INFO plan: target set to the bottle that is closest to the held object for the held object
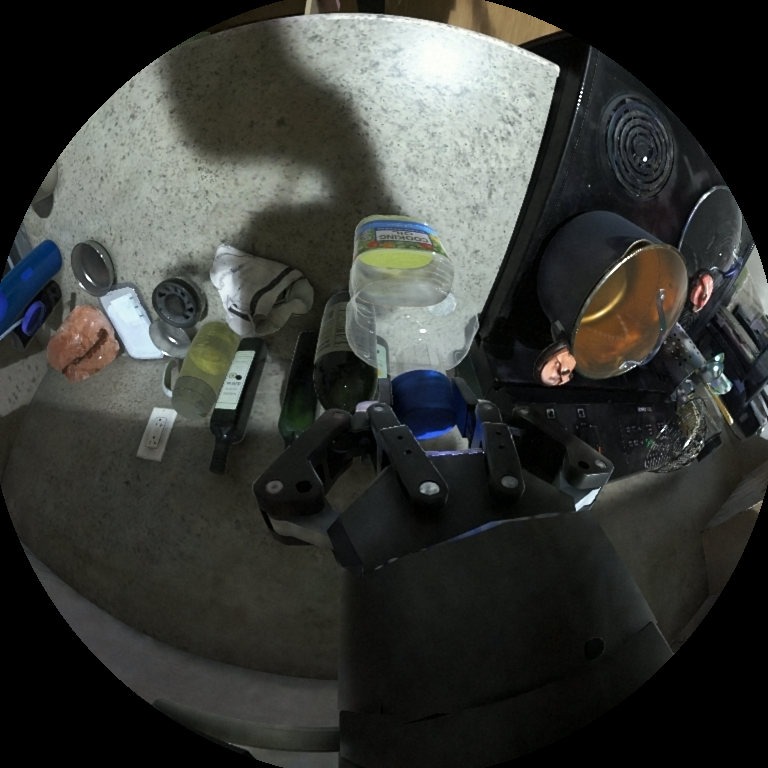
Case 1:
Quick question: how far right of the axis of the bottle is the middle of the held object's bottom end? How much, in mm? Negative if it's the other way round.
-2.7
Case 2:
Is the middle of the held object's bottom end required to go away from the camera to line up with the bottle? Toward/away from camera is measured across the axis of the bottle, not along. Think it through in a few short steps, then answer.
Leading end at [418, 388], bottle at [422, 382]
Gap along the axis ≈ 14.6 mm
Pushed straight on, it lands at [416, 371]
Its miss has a component of 12.1 px towards the camera
Scale that way ≈ 0.9 px/mm
Offset = 12.1 / 0.9 = 13.4 mm
Answer: yes
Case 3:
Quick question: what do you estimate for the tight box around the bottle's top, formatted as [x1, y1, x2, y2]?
[397, 366, 446, 397]
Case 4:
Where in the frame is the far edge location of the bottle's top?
[423, 397]
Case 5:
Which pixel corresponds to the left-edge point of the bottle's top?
[396, 386]
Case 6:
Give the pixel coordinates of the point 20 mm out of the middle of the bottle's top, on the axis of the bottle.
[425, 406]
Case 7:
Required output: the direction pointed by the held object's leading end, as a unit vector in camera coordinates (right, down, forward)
[-0.03, -0.81, 0.58]
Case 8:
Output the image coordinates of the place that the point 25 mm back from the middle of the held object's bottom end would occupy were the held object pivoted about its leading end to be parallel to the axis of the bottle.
[423, 422]
